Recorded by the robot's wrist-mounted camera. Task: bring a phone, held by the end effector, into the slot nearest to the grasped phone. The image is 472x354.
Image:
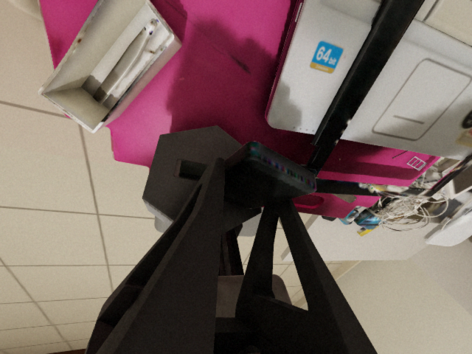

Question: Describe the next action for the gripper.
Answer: Tilt the phone's tail end 10.9° to the left, pivoting on its leading end. Twist it 6.0° anticlockwise, as seen from its tail end. Shift the phone 10.4 mm to the left and 17.1 mm toward the top of the picture. Then slide it straight in.
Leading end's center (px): [227, 196]
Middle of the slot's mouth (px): [212, 174]
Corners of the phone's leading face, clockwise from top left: [201, 180], [250, 198], [250, 209], [198, 193]
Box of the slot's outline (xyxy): [178, 160, 241, 187]
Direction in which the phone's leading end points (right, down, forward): [-0.54, 0.32, 0.78]
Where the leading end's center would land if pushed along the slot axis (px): [225, 198]
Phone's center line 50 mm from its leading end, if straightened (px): [264, 164]
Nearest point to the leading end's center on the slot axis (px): [214, 171]
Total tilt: 11.0°
